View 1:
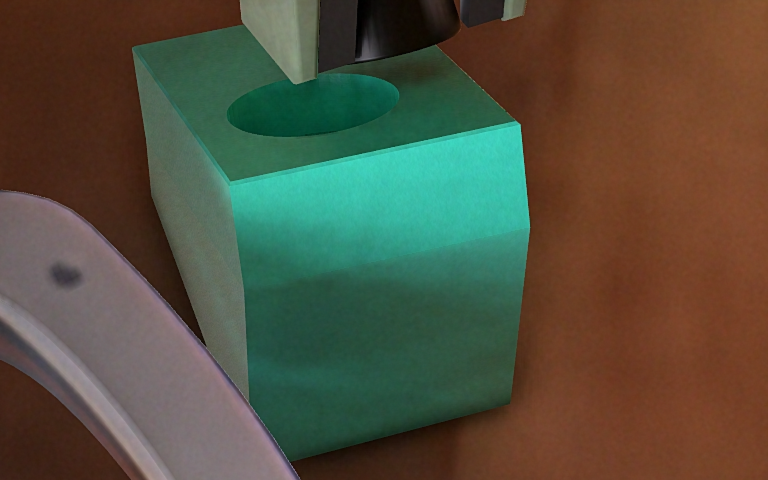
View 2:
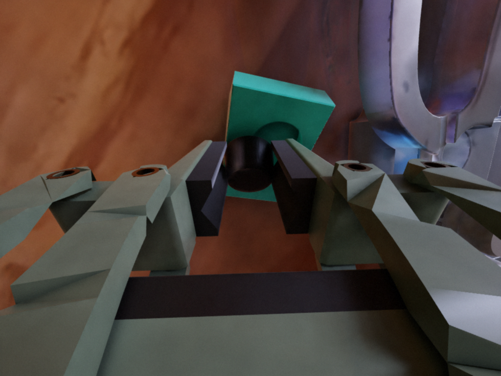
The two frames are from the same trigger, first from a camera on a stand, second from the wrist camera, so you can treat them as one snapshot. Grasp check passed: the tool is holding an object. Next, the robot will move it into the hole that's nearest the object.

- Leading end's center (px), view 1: (386,45)
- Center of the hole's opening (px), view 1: (312,104)
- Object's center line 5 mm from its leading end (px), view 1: (380,19)
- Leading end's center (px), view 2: (248,153)
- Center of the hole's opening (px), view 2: (275,146)
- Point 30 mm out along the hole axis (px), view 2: (282,180)
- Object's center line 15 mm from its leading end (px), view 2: (249,174)
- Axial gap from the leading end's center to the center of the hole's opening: 7.1 mm
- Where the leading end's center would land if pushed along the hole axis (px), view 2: (248,146)
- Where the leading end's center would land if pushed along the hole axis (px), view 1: (390,81)

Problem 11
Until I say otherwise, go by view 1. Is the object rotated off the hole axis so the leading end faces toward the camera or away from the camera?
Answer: Toward

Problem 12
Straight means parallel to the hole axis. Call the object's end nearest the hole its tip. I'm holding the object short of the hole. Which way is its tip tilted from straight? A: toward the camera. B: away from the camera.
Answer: A

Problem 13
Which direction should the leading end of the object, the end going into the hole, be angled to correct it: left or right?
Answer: left

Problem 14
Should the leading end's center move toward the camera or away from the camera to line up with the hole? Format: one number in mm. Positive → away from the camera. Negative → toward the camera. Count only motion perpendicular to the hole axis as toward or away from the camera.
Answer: -7.3

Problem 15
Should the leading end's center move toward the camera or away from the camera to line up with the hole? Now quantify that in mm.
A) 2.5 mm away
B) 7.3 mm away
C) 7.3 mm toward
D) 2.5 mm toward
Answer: C
